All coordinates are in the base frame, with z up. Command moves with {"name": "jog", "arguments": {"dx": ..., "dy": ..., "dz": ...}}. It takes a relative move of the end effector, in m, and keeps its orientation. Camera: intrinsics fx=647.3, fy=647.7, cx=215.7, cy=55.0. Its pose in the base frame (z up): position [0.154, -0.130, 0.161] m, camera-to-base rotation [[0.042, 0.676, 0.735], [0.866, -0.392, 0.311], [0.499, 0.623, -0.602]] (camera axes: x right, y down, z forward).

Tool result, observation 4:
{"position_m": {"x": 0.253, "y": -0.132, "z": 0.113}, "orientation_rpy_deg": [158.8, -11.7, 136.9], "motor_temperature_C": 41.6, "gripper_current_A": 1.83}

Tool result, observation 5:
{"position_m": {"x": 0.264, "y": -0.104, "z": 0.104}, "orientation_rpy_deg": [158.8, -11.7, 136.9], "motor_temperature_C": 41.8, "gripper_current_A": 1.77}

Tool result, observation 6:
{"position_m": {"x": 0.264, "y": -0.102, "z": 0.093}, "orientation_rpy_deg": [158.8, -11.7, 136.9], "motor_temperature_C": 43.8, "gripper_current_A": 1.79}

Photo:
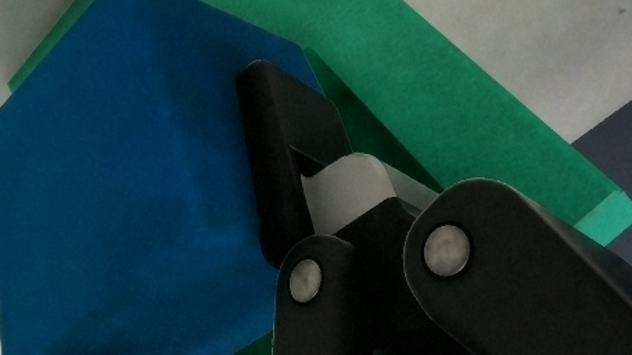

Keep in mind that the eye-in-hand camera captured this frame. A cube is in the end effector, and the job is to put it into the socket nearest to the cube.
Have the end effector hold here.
{"name": "jog", "arguments": {"dx": 0.000, "dy": 0.000, "dz": 0.000}}

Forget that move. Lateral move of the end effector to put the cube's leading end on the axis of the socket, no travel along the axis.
{"name": "jog", "arguments": {"dx": -0.002, "dy": 0.002, "dz": 0.003}}
